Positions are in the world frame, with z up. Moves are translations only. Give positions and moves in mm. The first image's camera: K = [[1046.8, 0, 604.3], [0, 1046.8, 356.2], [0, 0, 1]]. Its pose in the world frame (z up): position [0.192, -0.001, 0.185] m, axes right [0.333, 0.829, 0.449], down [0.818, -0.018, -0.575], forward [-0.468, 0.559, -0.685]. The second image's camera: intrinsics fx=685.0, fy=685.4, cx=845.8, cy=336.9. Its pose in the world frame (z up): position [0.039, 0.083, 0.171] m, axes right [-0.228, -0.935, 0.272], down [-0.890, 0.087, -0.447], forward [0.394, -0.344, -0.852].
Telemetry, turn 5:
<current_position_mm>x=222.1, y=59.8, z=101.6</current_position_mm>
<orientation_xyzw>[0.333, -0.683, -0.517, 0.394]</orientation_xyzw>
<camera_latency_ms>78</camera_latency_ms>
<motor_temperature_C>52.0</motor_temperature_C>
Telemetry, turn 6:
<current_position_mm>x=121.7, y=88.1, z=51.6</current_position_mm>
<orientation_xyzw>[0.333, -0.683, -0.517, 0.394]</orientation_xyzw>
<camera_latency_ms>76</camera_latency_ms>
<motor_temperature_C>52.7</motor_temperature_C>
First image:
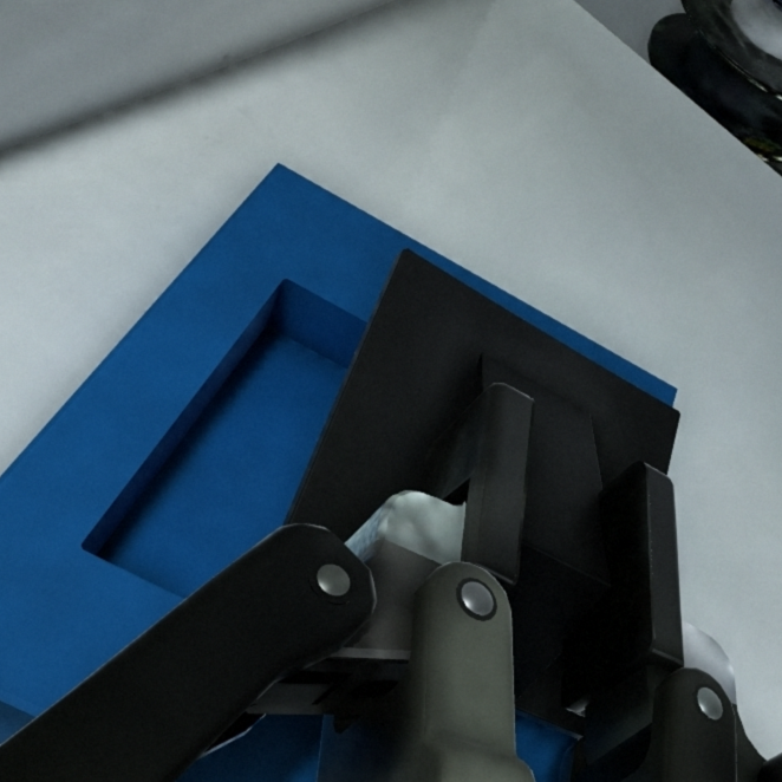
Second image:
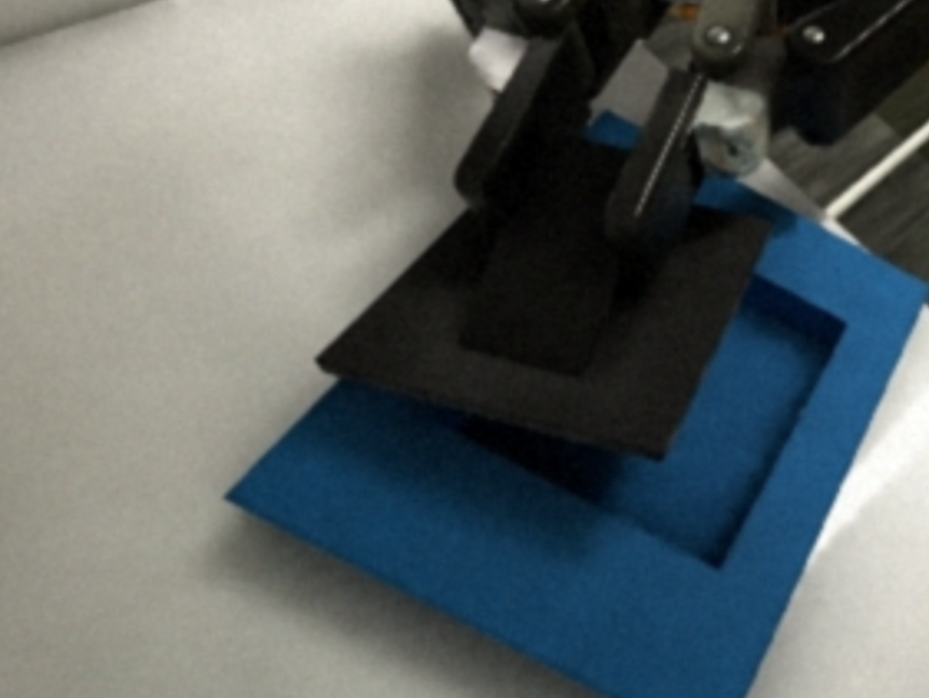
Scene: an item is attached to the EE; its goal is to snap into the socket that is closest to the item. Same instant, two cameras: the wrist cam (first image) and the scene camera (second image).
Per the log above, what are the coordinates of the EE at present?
x=121.7, y=88.1, z=51.6
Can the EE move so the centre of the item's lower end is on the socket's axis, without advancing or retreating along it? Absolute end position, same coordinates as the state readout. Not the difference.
x=109.6, y=71.2, z=51.6
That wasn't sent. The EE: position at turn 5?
x=222.1, y=59.8, z=101.6
